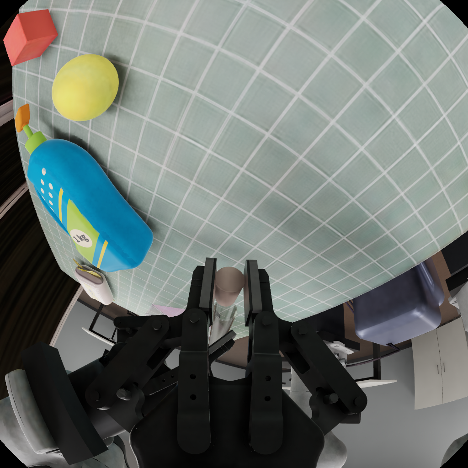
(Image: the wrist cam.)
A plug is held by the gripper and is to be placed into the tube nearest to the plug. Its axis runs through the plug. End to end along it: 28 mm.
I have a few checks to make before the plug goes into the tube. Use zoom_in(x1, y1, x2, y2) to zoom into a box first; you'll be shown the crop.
zoom_in(180, 250, 280, 350)
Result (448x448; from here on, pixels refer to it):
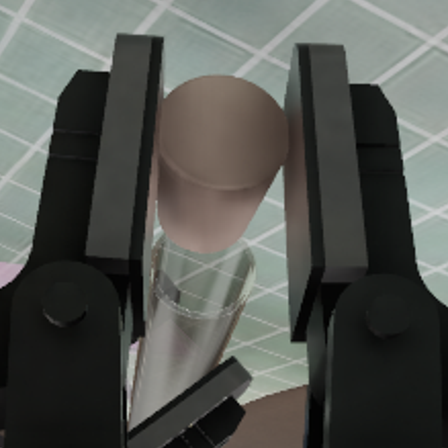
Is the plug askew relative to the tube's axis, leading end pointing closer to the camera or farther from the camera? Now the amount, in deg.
2° closer
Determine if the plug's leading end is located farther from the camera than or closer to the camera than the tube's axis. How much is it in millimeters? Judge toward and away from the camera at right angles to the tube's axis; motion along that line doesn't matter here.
4.4 mm farther
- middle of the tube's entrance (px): (202, 266)
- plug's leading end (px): (202, 212)
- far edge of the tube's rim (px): (213, 224)
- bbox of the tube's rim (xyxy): [155, 223, 250, 311]
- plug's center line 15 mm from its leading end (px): (213, 170)
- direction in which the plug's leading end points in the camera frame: [-0.14, 0.68, 0.72]
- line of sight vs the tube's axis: 21°
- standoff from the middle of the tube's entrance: 13.2 mm
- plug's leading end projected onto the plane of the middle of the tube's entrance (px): (195, 241)
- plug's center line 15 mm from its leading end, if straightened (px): (212, 173)
